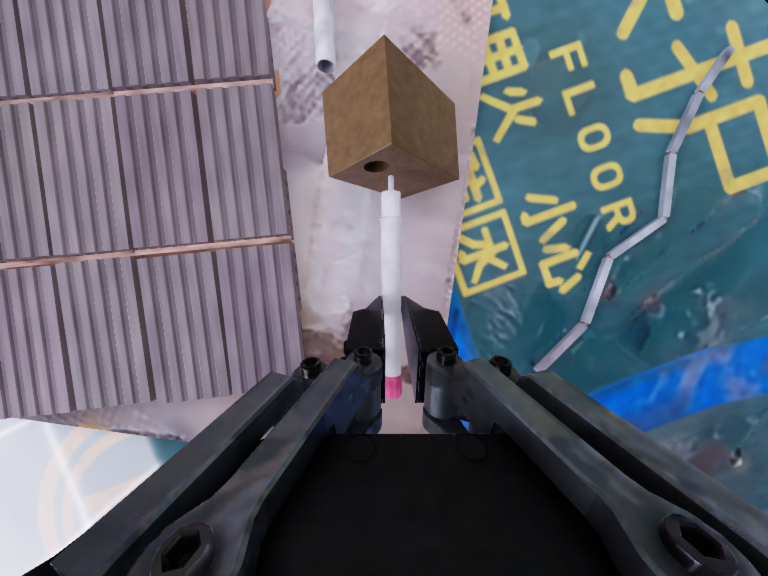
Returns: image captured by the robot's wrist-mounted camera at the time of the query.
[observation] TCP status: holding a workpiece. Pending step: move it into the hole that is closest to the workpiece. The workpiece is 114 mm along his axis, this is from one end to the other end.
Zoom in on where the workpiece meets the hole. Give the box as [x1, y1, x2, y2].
[290, 110, 440, 260]
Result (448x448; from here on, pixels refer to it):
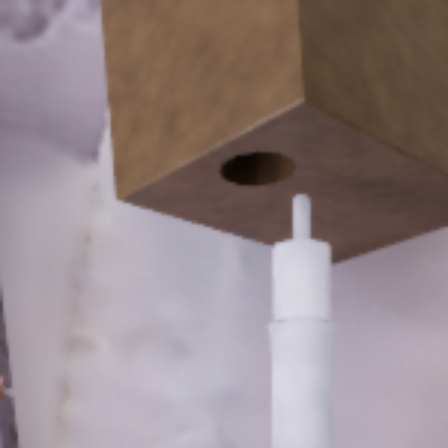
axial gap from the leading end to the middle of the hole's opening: 3.7 mm
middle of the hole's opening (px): (257, 169)
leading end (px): (301, 194)
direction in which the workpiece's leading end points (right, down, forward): [-0.01, -0.99, -0.12]

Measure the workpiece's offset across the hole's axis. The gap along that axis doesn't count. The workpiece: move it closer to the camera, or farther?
Closer

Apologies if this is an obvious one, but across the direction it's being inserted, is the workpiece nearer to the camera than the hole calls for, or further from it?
further

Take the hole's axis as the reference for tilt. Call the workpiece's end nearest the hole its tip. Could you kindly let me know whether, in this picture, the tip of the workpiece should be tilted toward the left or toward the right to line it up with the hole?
The tip should be tilted toward the left.

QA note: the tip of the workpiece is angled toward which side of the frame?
Right
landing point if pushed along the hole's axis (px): (299, 171)
